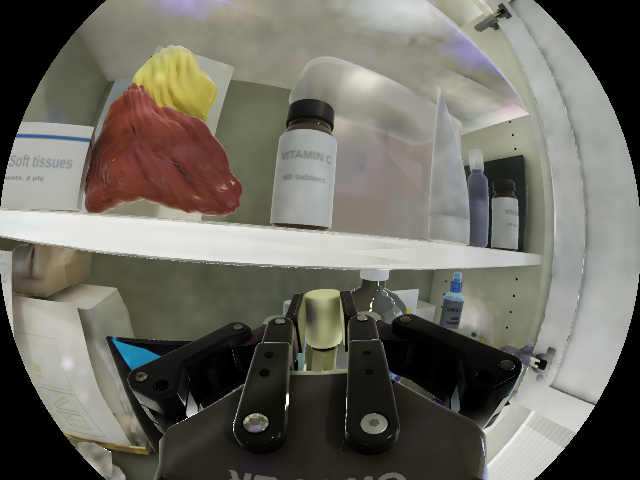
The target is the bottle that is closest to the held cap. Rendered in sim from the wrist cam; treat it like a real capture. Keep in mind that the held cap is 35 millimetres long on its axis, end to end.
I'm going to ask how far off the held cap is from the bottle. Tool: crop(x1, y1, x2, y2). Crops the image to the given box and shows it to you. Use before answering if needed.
crop(280, 280, 380, 380)
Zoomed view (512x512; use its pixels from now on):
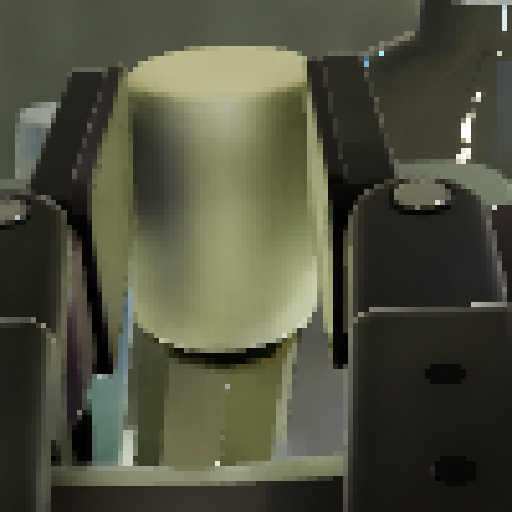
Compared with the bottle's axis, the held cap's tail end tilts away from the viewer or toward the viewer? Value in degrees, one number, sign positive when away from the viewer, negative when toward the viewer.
-2
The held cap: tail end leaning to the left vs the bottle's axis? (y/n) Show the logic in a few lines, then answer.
Leading end at (225, 310)
30 mm back along its center line: (216, 104)
If it were straight, that would be at (246, 103)
The difference has a component of 28.8 px to the left
At about 7.82 px/mm, that's 28.8 / 7.82 = 3.7 mm
Its tail end leans asin(3.7 / 30) = 7° that way, so its leading end points to the right
Final answer: Yes
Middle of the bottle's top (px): (220, 334)
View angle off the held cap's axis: 62°
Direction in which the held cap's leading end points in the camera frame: [0.04, 1.00, 0.04]
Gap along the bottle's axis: 2.8 mm
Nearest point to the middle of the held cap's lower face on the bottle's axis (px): (222, 316)
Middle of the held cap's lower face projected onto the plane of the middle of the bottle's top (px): (224, 327)
